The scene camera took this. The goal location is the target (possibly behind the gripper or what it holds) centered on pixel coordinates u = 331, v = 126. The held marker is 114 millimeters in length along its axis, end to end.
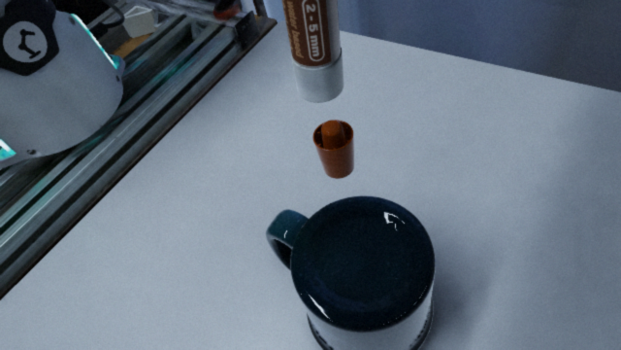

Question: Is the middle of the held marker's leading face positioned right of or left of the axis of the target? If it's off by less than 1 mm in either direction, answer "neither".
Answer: left

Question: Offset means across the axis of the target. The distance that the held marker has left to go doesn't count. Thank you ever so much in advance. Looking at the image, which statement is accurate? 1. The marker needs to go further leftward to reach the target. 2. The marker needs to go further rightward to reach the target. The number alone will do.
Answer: 2

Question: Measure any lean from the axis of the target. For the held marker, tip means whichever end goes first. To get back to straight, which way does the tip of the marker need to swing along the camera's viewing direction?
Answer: Toward the camera

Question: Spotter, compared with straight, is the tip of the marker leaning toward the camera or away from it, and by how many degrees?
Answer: Away from the camera, 2°

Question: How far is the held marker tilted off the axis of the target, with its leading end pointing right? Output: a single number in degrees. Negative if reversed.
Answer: -3

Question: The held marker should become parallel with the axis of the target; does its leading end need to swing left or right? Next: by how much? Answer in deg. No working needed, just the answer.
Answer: right, 3°

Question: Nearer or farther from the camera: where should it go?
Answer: farther
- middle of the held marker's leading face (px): (320, 86)
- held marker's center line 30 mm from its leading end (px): (311, 17)
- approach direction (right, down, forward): [0.17, 0.60, 0.78]
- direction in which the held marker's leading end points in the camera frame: [0.11, 0.58, 0.81]
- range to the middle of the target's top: 17.9 cm
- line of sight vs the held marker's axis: 48°
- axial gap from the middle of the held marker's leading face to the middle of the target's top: 23 mm
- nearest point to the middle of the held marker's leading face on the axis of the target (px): (323, 84)
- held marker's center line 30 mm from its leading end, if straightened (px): (306, 15)
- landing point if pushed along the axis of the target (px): (328, 128)
